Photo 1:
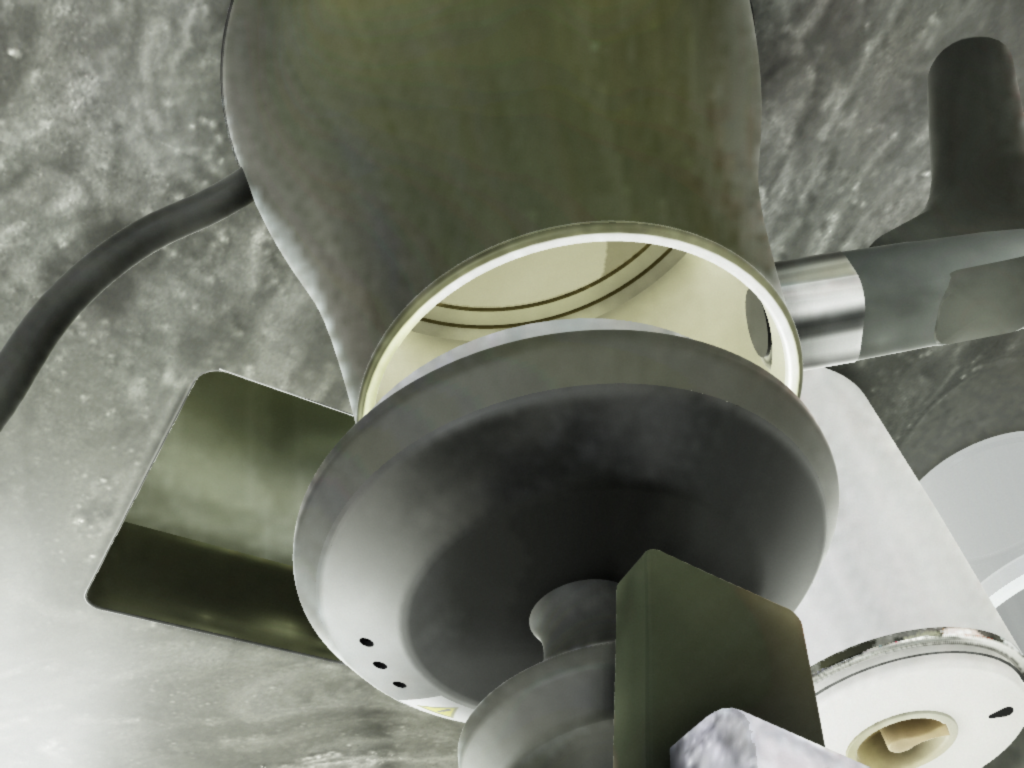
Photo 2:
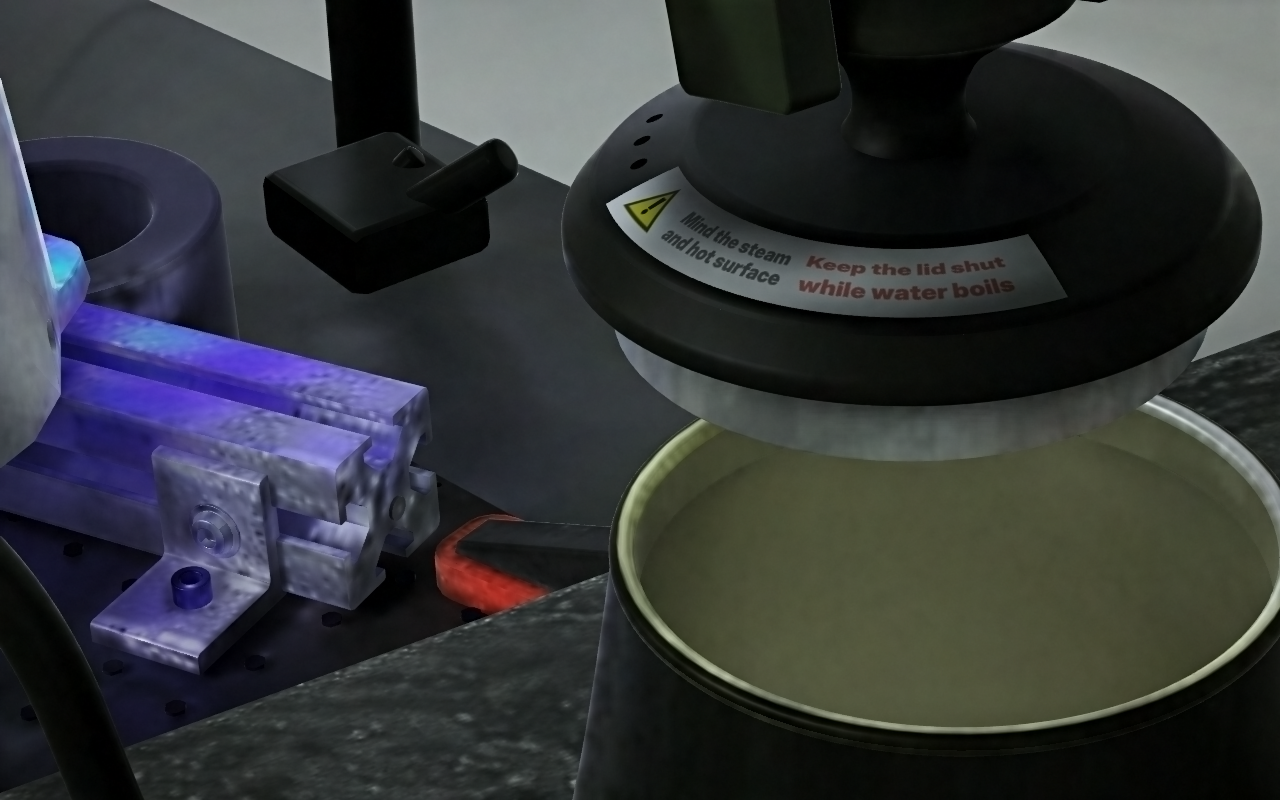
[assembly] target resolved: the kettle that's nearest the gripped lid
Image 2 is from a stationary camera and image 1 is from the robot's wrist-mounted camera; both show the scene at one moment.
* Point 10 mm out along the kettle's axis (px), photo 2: (954, 457)
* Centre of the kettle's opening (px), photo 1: (584, 423)
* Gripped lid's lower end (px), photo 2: (909, 305)

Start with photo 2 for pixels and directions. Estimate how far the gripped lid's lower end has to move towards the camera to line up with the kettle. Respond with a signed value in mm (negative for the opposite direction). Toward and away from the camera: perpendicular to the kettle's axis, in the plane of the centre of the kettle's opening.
10.4
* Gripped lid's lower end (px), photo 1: (557, 496)
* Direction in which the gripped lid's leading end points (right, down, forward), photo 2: [0.04, 0.86, 0.52]
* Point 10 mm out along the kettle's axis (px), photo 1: (594, 462)
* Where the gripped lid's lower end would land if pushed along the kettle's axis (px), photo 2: (909, 480)

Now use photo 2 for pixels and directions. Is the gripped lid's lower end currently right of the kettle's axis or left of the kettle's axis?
Left

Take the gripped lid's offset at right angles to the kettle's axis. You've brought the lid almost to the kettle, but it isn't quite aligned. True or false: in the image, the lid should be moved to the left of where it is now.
False
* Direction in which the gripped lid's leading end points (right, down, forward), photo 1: [-0.12, -0.63, 0.77]
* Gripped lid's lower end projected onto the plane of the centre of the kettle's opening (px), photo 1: (534, 396)

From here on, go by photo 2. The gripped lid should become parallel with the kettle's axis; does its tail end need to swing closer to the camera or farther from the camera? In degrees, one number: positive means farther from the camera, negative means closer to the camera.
0

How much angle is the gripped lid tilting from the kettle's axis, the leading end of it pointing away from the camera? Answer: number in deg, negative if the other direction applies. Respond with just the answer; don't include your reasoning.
0
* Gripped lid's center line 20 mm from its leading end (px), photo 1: (580, 598)
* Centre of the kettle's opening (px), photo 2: (953, 529)

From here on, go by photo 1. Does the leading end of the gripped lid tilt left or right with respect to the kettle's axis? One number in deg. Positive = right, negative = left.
0

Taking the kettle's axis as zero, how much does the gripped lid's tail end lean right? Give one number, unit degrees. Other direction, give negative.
0
